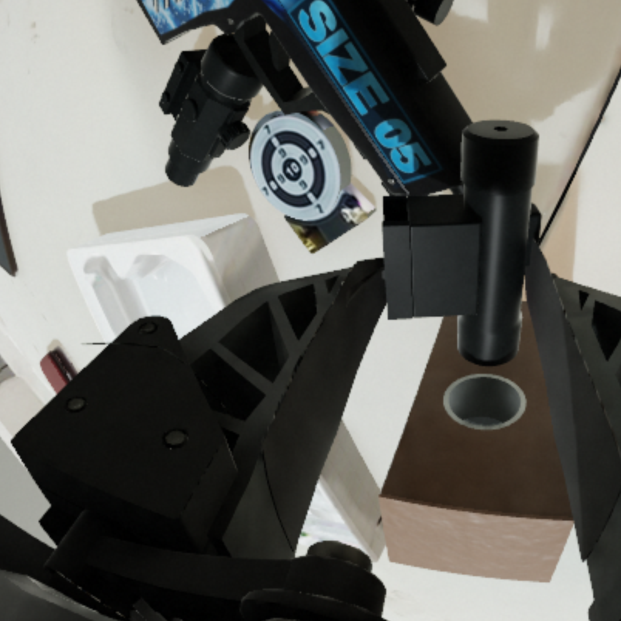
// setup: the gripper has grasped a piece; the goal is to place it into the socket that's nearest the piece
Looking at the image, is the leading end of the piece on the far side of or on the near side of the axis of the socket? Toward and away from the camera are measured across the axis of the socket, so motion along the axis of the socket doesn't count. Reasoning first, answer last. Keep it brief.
Leading end at [487, 347], socket at [484, 400]
Gap along the axis ≈ 17.1 mm
Pushed straight in, it lands at [484, 390]
Its miss has a component of 9.7 px to the far side
Scale that way ≈ 2.25 px/mm
Offset = 9.7 / 2.25 = 4.3 mm
=> Far side
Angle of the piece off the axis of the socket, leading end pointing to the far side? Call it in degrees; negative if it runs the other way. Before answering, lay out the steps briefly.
If it were straight, the piece would be seen about 52° from end-on
It's seen about 48° from end-on
Its tail end leans 52 - 48 = 4° to the near side, so its leading end points to the far side
=> 4
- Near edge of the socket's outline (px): [482, 425]
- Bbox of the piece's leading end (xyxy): [457, 328, 518, 368]
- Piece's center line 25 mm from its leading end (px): [492, 275]
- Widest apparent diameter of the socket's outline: 72 px
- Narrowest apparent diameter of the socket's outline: 49 px
